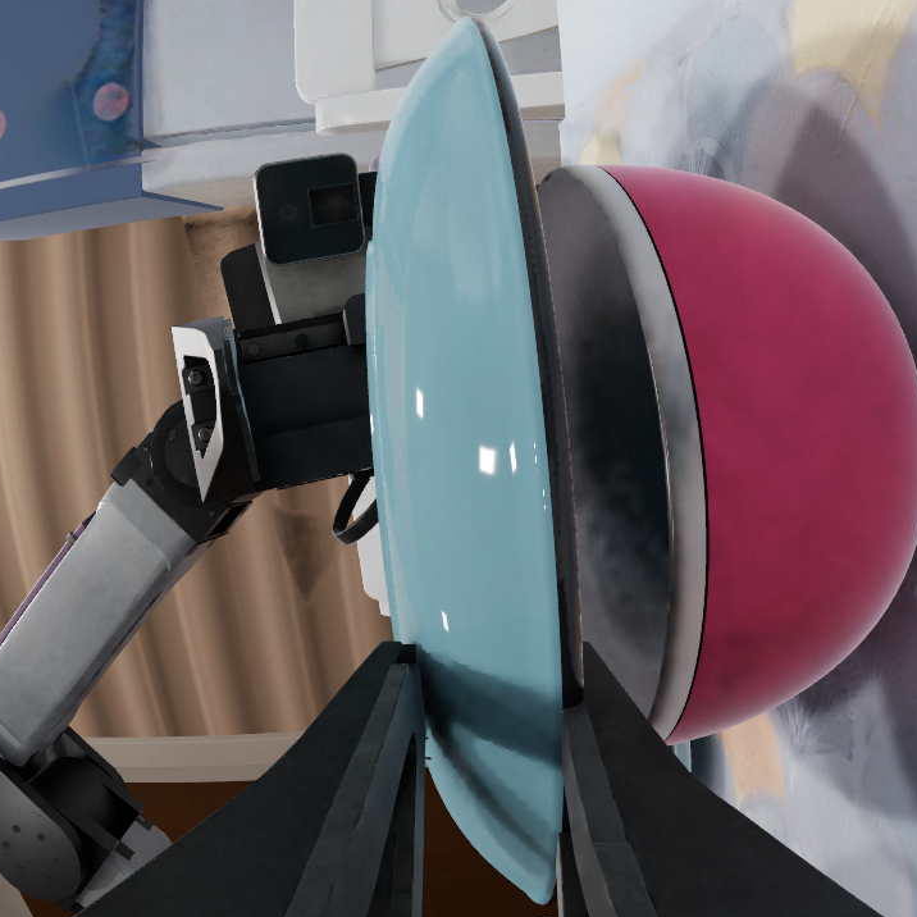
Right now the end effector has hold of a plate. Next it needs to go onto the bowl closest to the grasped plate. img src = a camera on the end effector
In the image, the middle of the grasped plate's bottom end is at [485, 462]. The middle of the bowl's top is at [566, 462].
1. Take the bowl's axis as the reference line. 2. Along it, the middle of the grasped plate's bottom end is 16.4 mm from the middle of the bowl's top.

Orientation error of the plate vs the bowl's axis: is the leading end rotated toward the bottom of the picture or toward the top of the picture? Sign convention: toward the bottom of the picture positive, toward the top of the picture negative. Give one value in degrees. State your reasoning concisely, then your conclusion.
Leading end at [485, 462]
20 mm back along its center line: [392, 469]
If it were straight, that would be at [392, 470]
The difference has a component of 1.1 px toward the top of the picture
At about 4.71 px/mm, that's 1.1 / 4.71 = 0.2 mm
Its rear end leans asin(0.2 / 20) = 1° that way, so its leading end points toward the bottom of the picture
Answer: 1
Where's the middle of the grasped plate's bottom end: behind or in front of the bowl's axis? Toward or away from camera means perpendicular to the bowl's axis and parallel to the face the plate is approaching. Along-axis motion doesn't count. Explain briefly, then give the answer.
Leading end at [485, 462], bowl at [566, 462]
Gap along the axis ≈ 16.4 mm
Pushed straight on, it lands at [559, 454]
Its miss has a component of 5.4 px away from the viewer
Scale that way ≈ 0.99 px/mm
Offset = 5.4 / 0.99 = 5.5 mm
Answer: behind
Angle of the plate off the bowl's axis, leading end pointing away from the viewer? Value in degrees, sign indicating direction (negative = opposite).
-1
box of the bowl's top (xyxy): [514, 167, 669, 753]
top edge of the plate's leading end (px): [456, 82]
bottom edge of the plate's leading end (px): [523, 843]
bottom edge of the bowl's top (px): [592, 737]
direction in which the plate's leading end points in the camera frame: [0.98, -0.08, 0.16]
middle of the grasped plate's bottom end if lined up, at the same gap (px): [489, 470]
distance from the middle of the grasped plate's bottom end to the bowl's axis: 5.8 mm
